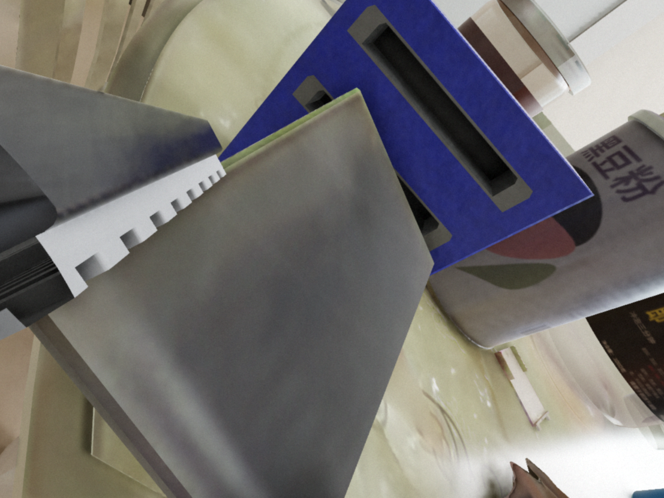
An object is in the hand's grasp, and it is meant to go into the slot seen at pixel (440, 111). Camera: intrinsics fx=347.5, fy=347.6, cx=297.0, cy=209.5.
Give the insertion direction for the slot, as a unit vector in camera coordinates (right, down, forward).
[0.41, -0.41, 0.81]
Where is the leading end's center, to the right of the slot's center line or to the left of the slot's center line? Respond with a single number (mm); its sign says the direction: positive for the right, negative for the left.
-3.6
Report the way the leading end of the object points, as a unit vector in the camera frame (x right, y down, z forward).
[0.51, -0.47, 0.72]
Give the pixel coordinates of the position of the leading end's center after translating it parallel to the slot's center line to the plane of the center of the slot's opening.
(400, 167)
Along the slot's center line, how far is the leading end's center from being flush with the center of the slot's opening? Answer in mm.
Unclear from nearly end-on: roughly 8 to 23 mm. A look from the side would help.
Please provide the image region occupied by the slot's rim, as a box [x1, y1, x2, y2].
[361, 19, 519, 196]
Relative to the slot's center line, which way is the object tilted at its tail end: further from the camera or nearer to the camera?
further
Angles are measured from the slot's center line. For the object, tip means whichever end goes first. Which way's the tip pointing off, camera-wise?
Toward the camera.
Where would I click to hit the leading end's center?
(392, 183)
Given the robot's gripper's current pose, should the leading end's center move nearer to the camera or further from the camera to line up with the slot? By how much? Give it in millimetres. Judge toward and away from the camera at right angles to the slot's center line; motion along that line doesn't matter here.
24.9 mm nearer
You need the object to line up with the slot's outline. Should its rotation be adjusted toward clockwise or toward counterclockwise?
It should be adjusted toward counterclockwise.
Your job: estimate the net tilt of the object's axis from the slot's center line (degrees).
8
